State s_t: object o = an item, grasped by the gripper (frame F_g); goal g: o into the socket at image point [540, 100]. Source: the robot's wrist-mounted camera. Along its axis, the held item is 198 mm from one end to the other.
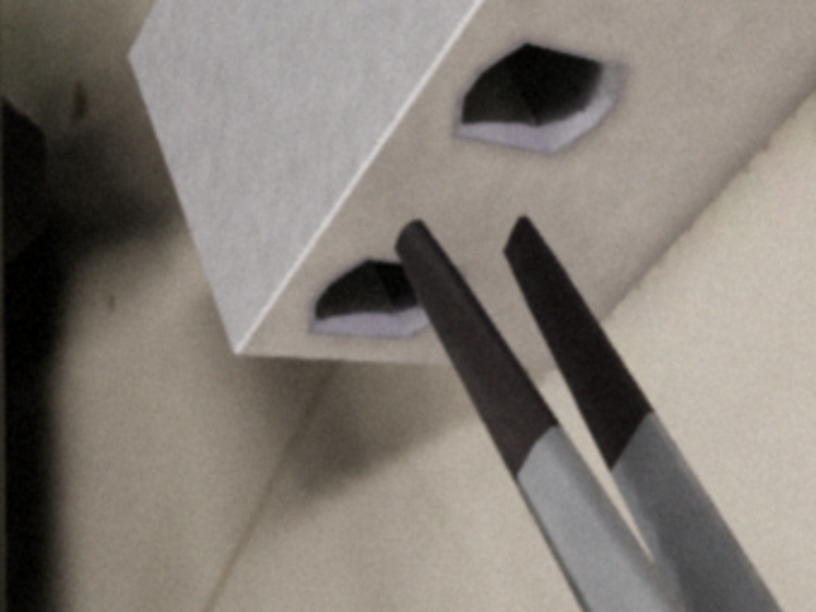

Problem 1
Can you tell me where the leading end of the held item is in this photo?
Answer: (463, 235)
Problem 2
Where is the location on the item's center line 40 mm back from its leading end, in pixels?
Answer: (634, 533)
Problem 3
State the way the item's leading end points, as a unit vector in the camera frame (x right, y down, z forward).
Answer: [-0.43, -0.73, 0.53]
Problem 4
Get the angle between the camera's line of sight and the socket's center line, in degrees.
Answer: 52 degrees
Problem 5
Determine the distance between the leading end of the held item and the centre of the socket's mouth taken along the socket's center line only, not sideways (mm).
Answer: 12.6 mm
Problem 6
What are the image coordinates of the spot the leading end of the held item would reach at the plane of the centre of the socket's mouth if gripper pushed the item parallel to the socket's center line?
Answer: (423, 151)
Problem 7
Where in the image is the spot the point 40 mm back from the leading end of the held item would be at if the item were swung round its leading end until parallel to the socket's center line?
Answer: (616, 554)
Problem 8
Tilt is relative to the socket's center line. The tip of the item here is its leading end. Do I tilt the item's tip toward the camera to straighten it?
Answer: Yes.
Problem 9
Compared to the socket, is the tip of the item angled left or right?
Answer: Left.
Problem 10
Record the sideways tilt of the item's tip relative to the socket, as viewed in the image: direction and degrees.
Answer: Left, 4°
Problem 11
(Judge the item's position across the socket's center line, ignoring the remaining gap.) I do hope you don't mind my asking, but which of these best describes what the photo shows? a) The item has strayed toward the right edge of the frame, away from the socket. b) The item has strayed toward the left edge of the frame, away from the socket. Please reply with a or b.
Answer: b
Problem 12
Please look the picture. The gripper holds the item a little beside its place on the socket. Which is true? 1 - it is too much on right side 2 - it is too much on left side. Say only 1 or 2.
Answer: 2
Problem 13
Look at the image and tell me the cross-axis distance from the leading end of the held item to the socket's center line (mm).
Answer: 14.4 mm
